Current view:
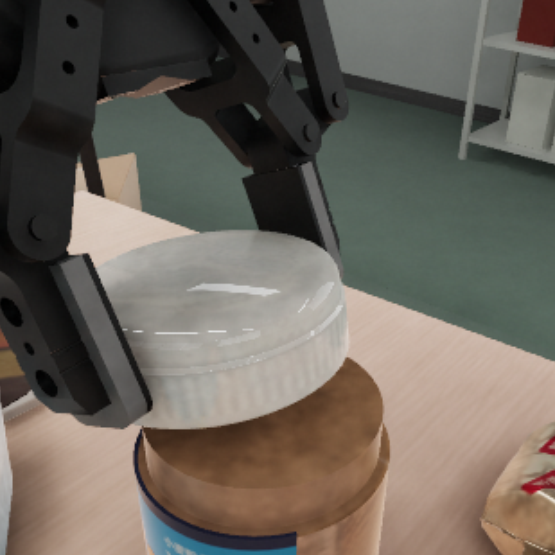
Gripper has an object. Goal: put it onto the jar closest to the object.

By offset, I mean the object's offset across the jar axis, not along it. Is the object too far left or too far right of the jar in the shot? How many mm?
Left, 11 mm
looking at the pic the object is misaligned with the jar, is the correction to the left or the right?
to the right
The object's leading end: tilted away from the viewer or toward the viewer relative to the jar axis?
toward
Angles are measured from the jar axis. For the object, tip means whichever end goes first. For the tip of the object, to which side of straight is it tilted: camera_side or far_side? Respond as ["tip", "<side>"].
["tip", "camera_side"]
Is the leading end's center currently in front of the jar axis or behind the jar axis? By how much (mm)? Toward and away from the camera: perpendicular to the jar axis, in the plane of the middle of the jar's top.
15 mm behind
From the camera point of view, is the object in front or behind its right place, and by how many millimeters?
Behind, 15 mm
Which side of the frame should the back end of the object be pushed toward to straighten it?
Right
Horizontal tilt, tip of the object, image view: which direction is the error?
Right
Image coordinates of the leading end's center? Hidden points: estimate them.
[221, 352]
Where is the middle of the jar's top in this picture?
[266, 402]
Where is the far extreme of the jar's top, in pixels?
[261, 336]
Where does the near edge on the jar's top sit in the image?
[272, 489]
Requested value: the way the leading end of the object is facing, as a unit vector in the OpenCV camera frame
[0.04, 0.88, 0.47]
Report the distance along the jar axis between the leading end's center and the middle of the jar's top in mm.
6 mm
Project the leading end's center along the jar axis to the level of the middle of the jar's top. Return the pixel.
[222, 369]
